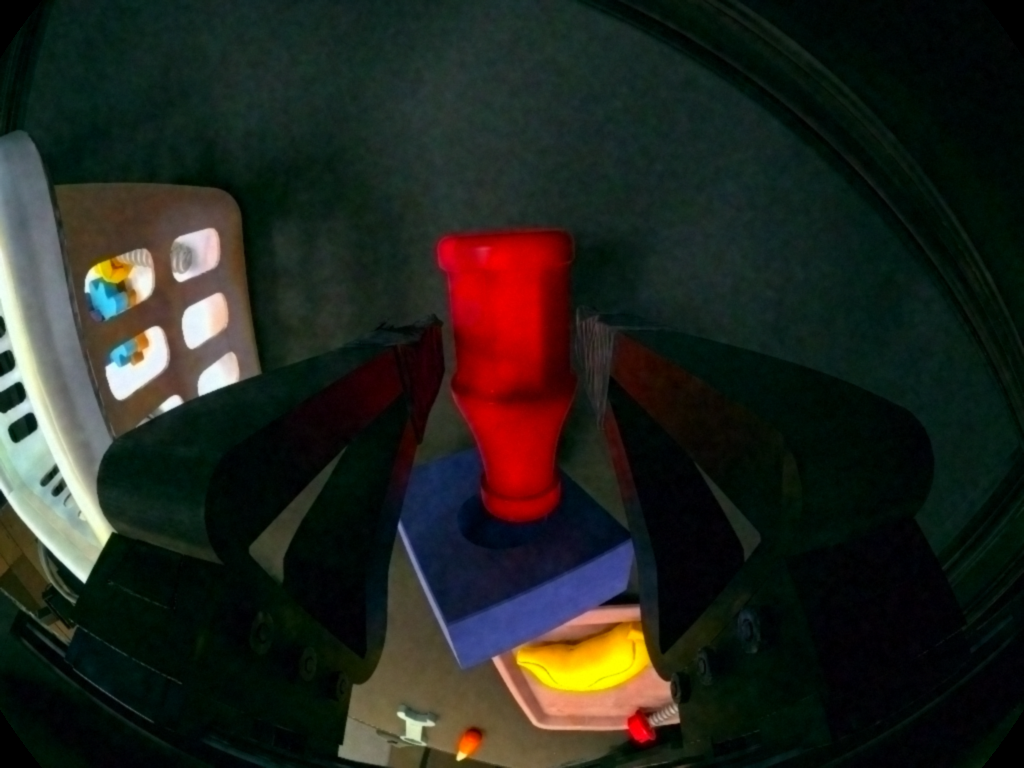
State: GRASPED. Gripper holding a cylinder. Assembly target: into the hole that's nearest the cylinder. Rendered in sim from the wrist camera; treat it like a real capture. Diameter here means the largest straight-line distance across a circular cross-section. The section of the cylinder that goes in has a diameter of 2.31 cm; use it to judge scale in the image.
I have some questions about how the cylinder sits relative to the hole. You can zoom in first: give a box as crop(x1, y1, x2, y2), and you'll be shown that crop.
crop(270, 150, 770, 650)
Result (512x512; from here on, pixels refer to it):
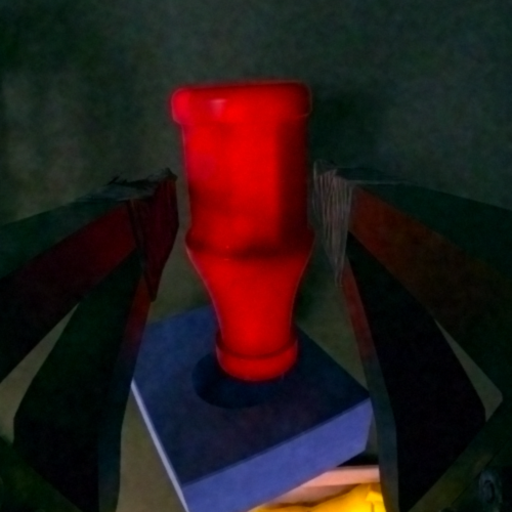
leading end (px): (257, 356)
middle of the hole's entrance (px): (237, 374)
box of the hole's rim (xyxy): [191, 345, 283, 408]
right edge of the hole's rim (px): (283, 370)
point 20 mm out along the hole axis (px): (231, 322)
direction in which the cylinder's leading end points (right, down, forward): [0.06, 0.92, 0.39]
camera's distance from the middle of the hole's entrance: 13.1 cm
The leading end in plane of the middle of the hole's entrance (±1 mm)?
no
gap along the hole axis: 6.9 mm
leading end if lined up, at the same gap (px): (235, 357)
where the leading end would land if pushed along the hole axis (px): (258, 373)
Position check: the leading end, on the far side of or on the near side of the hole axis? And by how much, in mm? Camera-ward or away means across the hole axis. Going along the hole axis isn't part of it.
0.4 mm to the near side
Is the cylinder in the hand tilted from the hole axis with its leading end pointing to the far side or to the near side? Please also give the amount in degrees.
3 degrees to the near side
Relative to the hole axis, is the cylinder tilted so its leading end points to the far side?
no
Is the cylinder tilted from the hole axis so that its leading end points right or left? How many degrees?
1 degree left
